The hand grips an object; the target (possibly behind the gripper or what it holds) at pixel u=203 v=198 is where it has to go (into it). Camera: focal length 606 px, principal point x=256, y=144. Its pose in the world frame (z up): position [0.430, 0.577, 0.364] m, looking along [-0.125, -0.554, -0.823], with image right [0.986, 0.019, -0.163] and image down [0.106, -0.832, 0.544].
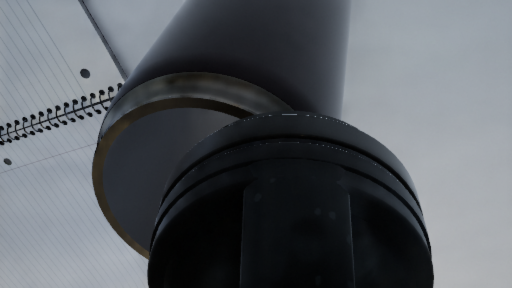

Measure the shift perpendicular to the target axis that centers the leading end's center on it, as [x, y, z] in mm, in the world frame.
[-29.1, -7.0, 0.0]
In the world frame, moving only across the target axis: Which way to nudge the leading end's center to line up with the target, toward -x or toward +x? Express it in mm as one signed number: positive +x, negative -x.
-29.1
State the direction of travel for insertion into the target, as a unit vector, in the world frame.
[0.00, 0.00, -1.00]
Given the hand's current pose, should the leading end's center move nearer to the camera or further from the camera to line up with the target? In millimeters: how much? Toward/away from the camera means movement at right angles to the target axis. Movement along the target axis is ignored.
further, 12.8 mm
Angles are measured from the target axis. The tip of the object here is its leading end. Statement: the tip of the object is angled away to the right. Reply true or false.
false
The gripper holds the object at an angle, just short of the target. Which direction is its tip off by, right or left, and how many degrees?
Left, 7 degrees
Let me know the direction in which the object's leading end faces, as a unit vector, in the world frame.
[-0.12, 0.02, -0.99]
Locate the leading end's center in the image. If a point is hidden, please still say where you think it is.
x=288, y=205
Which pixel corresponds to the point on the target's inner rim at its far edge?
x=186, y=270
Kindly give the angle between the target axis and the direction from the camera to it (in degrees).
41°
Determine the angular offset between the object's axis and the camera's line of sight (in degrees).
41°
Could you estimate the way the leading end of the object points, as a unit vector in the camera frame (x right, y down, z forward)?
[0.05, -0.57, 0.82]
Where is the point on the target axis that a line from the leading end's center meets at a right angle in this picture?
x=198, y=211
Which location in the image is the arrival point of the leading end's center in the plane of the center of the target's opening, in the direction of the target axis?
x=291, y=192
